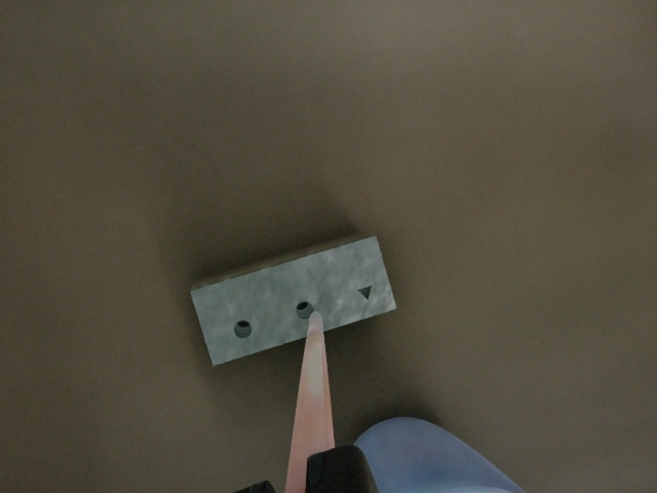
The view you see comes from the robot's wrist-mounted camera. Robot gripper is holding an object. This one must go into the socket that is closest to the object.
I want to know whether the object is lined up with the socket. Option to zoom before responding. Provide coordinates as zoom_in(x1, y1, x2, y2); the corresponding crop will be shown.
zoom_in(270, 270, 380, 380)
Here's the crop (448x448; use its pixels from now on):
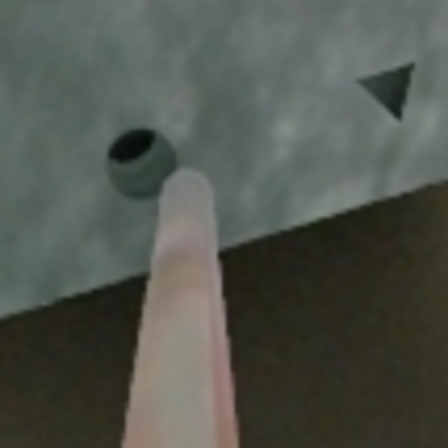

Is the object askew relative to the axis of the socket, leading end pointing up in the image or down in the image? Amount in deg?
Down, 1 deg

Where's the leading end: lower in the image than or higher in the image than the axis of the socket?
Lower

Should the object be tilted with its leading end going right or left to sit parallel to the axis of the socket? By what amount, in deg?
Left, 5 deg

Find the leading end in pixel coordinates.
(187, 191)

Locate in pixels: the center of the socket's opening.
(142, 164)

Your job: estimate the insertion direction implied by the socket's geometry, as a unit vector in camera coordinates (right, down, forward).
[-0.11, -0.05, 0.99]

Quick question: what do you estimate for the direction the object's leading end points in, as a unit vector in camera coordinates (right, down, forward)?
[-0.02, -0.04, 1.00]

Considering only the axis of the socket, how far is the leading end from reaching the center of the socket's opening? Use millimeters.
Can't tell exactly from nearly end-on: probably 0 to 23 mm. A side view would settle it.

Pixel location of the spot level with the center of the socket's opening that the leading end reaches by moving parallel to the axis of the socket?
(180, 180)
